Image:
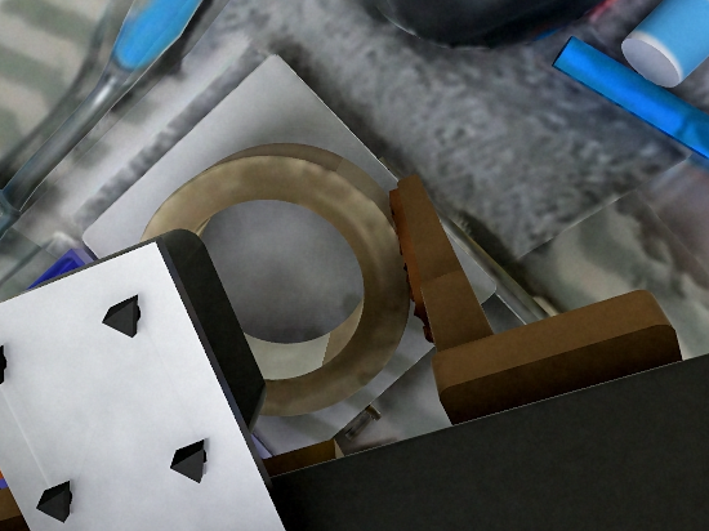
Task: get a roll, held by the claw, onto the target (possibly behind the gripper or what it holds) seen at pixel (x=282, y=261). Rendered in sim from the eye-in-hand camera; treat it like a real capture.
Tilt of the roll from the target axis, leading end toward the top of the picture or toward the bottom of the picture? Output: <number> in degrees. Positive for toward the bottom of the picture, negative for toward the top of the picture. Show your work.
Leading end at (281, 264)
10 mm back along its center line: (273, 277)
If it were straight, that would be at (279, 265)
The difference has a component of 12.5 px toward the bottom of the picture
At about 4.94 px/mm, that's 12.5 / 4.94 = 2.5 mm
Its rear end leans asin(2.5 / 10) = 14° that way, so its leading end points toward the top of the picture
Final answer: -14

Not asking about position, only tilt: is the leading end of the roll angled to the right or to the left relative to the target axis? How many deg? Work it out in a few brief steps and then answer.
Leading end at (281, 264)
10 mm back along its center line: (273, 277)
If it were straight, that would be at (279, 265)
The difference has a component of 5.4 px to the left
At about 4.93 px/mm, that's 5.4 / 4.93 = 1.1 mm
Its rear end leans asin(1.1 / 10) = 6° that way, so its leading end points to the right
Final answer: 6° right

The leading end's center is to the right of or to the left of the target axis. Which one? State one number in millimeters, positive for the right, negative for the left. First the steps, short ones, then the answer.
Leading end at (281, 264), target at (282, 261)
Gap along the axis ≈ 14.9 mm
Pushed straight on, it lands at (284, 263)
Its miss has a component of 2.0 px to the right
Scale that way ≈ 4.29 px/mm
Offset = 2.0 / 4.29 = 0.5 mm
Final answer: 0.5

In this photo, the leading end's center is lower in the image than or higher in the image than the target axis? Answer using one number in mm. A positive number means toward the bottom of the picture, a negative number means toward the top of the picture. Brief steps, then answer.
Leading end at (281, 264), target at (282, 261)
Gap along the axis ≈ 14.9 mm
Pushed straight on, it lands at (284, 263)
Its miss has a component of 2.1 px toward the bottom of the picture
Scale that way ≈ 4.29 px/mm
Offset = 2.1 / 4.29 = 0.5 mm
Final answer: 0.5

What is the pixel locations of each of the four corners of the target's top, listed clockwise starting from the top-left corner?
(76, 236), (274, 48), (502, 287), (291, 476)

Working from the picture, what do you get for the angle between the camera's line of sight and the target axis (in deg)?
3

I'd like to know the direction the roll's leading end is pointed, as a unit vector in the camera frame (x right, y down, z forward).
[0.22, -0.23, 0.95]
